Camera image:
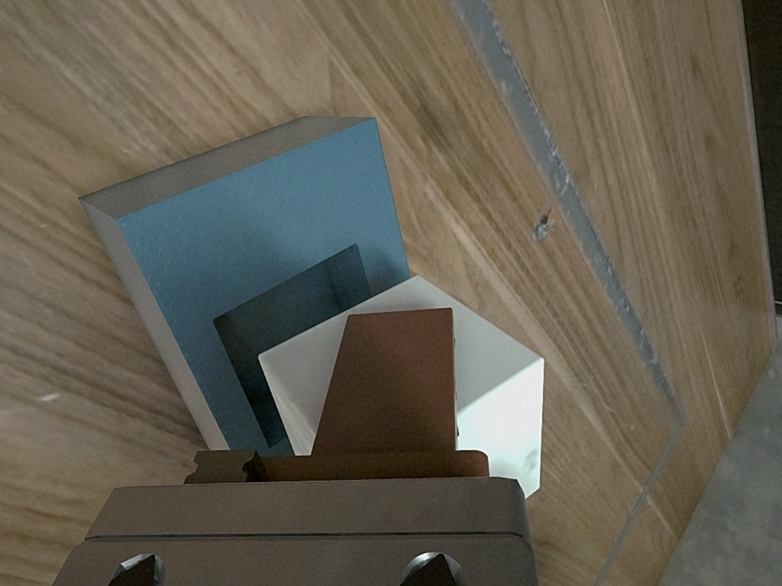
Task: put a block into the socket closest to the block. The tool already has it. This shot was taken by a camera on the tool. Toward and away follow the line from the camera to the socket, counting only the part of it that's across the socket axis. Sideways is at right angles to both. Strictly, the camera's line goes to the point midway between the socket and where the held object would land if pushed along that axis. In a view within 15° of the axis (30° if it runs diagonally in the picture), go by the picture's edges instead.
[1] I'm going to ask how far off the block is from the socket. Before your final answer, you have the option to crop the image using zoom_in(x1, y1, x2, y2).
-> zoom_in(90, 120, 520, 550)
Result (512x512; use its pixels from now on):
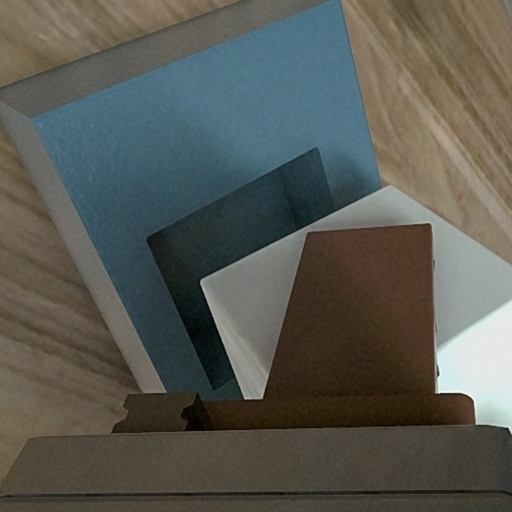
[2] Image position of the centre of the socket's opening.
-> (266, 268)
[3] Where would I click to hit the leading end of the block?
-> (319, 304)
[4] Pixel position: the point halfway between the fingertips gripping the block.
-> (387, 339)
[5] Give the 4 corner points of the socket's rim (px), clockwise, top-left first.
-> (145, 238), (317, 145), (356, 290), (213, 391)
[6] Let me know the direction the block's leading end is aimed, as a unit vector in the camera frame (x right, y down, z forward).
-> [-0.55, -0.42, 0.72]
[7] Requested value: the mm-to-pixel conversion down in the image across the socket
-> 3.4
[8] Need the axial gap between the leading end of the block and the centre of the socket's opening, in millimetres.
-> 30 mm
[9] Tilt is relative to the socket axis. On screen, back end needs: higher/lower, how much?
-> Higher, 11°
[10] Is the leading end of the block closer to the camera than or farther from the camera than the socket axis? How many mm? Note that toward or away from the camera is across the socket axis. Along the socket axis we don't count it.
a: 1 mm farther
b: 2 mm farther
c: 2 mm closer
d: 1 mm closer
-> c
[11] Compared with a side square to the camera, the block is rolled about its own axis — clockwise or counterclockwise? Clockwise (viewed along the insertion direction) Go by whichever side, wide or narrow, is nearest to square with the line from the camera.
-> clockwise
